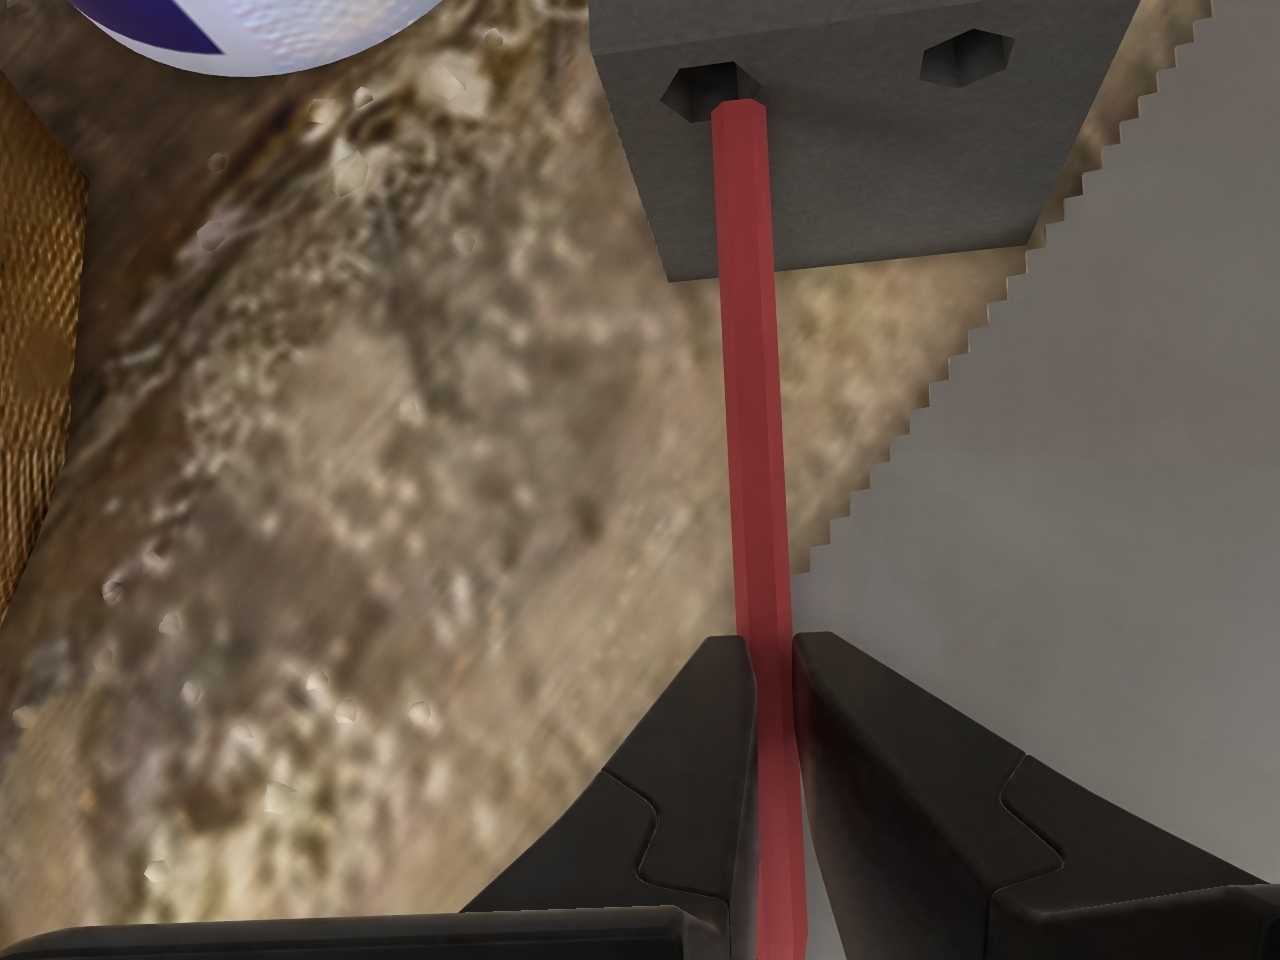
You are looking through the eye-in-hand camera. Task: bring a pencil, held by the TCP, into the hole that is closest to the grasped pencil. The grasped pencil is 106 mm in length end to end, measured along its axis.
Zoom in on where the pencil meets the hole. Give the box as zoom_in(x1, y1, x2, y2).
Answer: zoom_in(570, 20, 940, 390)
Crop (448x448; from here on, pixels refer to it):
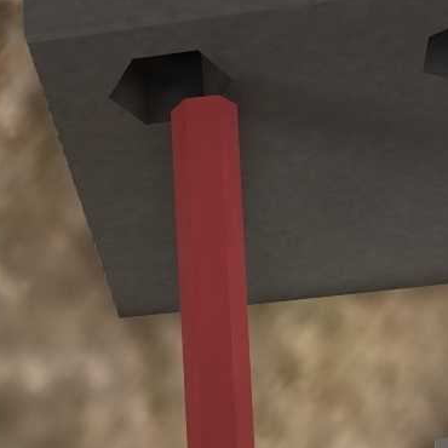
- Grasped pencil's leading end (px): (203, 108)
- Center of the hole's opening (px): (170, 89)
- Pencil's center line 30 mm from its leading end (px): (220, 436)
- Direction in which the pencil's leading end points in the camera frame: [-0.05, -1.00, 0.04]
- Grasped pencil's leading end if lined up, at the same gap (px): (172, 110)
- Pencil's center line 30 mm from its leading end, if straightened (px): (226, 422)
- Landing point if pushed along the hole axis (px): (202, 86)
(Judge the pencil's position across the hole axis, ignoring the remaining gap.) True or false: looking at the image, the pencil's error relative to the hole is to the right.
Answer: True
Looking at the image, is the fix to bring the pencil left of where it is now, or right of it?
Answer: The fix is to bring it left.
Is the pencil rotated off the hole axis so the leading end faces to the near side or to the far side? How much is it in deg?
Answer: Near side, 10°
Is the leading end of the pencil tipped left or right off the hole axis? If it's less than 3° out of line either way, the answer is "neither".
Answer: neither
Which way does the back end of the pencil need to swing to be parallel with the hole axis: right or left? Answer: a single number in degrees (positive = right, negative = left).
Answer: 1
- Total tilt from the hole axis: 10°
